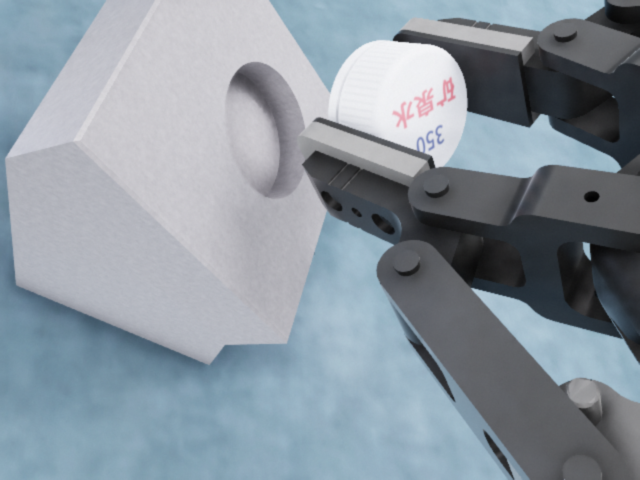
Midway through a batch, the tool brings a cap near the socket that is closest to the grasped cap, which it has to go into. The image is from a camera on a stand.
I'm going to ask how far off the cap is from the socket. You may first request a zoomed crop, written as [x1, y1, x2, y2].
[190, 0, 510, 320]
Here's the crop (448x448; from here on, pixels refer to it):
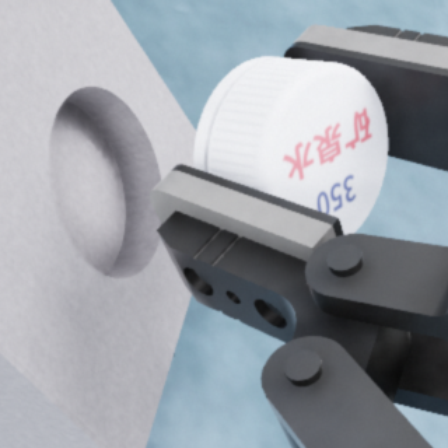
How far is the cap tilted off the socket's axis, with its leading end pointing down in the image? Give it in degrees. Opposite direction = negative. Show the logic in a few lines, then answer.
Leading end at (261,150)
10 mm back along its center line: (301,156)
If it were straight, that would be at (311,139)
The difference has a component of 14.8 px down in the image
At about 5.75 px/mm, that's 14.8 / 5.75 = 2.6 mm
Its rear end leans asin(2.6 / 10) = 15° that way, so its leading end points up in the image
Answer: -15
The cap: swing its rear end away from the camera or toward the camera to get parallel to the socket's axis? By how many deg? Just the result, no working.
away, 21°
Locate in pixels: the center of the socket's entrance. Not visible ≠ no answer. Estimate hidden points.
(110,183)
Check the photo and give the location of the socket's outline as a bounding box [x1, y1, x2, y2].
[48, 86, 163, 278]
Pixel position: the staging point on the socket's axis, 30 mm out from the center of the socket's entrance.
(241,154)
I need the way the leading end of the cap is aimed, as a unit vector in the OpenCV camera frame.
[-0.64, -0.25, 0.72]
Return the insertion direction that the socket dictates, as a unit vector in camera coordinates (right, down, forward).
[-0.84, 0.09, 0.53]
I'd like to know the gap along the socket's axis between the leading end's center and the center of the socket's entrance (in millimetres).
34.2 mm
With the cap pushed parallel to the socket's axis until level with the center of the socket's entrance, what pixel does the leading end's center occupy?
(110,183)
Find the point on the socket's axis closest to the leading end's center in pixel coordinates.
(261,150)
